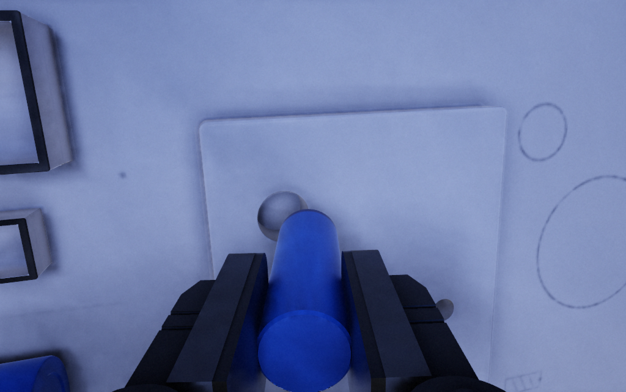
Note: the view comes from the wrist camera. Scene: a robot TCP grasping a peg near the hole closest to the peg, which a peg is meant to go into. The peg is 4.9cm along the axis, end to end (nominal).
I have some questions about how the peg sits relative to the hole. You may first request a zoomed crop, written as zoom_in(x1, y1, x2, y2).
zoom_in(200, 30, 520, 350)
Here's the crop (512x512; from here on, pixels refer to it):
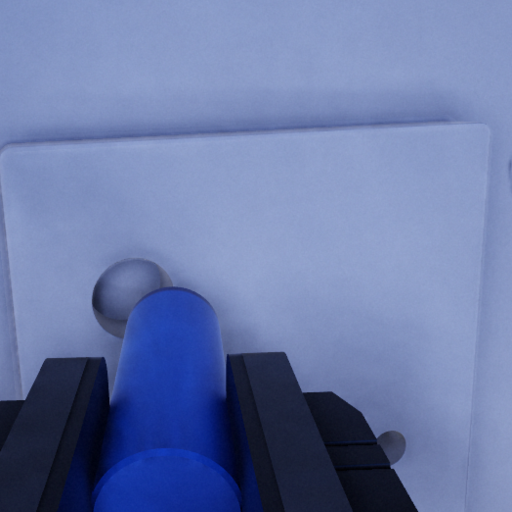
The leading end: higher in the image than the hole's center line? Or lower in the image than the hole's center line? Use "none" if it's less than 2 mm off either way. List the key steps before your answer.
Leading end at (173, 330), hole at (134, 299)
Gap along the axis ≈ 21.4 mm
Pushed straight in, it lands at (148, 297)
Its miss has a component of 1.3 px up in the image
Scale that way ≈ 4.78 px/mm
Offset = 1.3 / 4.78 = 0.3 mm
=> none
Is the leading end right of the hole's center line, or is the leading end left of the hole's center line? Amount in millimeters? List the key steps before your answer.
Leading end at (173, 330), hole at (134, 299)
Gap along the axis ≈ 21.4 mm
Pushed straight in, it lands at (148, 297)
Its miss has a component of 14.3 px right
Scale that way ≈ 4.87 px/mm
Offset = 14.3 / 4.87 = 2.9 mm
=> right, 2.9 mm
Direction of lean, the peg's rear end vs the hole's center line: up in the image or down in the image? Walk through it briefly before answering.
Leading end at (173, 330)
30 mm back along its center line: (170, 420)
If it were straight, that would be at (227, 402)
The difference has a component of 15.3 px down in the image
At about 7.19 px/mm, that's 15.3 / 7.19 = 2.1 mm
Its rear end leans asin(2.1 / 30) = 4° that way, so its leading end points up in the image
=> down
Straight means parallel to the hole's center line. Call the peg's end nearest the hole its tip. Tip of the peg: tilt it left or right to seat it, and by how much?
Left by 14°
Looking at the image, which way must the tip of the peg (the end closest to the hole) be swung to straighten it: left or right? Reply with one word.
left
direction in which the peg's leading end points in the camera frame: [0.00, -0.29, 0.96]
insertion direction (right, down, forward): [-0.24, -0.22, 0.94]
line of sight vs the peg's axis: 23°
